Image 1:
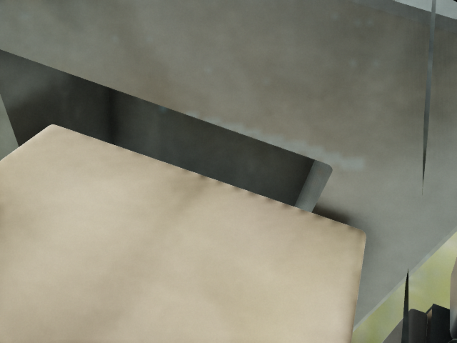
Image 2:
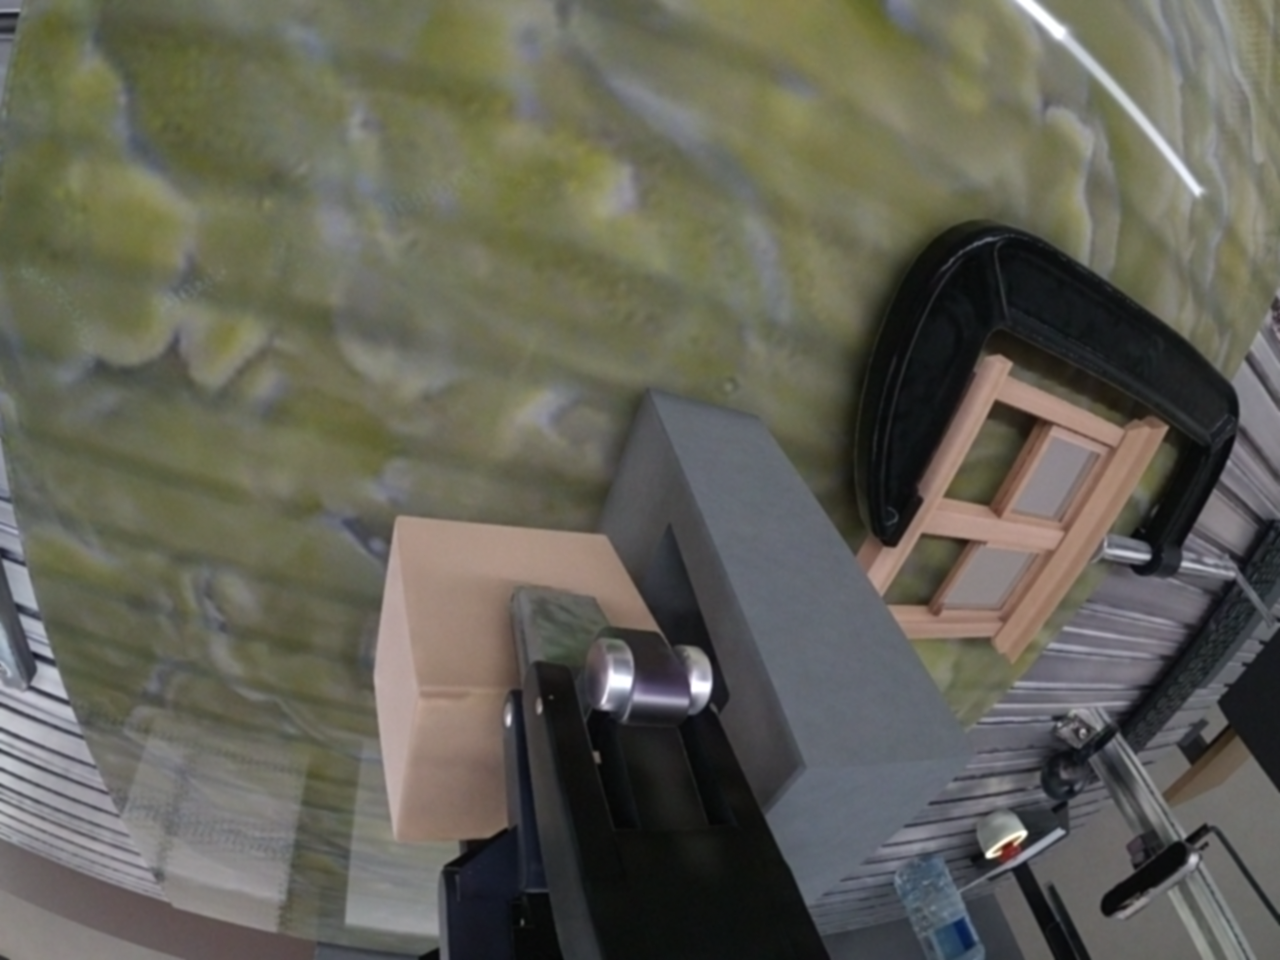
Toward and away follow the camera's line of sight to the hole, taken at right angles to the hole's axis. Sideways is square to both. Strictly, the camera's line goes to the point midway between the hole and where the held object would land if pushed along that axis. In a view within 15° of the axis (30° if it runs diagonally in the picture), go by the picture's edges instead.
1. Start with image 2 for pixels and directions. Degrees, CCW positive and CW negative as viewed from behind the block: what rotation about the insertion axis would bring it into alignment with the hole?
-4°
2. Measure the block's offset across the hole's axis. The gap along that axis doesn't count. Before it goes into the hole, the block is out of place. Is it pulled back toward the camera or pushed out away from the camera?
Pushed out
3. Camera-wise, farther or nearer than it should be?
Farther
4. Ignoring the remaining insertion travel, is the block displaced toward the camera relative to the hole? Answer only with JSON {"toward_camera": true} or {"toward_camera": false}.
{"toward_camera": false}
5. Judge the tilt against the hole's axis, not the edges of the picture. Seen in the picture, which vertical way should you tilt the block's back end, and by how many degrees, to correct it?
Up, 7°
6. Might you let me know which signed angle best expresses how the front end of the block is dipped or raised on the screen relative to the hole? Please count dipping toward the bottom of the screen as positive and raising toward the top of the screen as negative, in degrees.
-7°
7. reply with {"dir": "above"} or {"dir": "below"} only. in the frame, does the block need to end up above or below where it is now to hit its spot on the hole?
{"dir": "above"}
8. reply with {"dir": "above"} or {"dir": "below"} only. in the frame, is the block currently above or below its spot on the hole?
{"dir": "below"}
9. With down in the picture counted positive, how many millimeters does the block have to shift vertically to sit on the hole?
-1 mm
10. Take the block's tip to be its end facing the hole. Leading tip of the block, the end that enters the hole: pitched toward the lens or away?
Away
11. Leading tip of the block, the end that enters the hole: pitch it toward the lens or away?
Toward the lens
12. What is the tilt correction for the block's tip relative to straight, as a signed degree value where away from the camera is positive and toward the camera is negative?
-9°
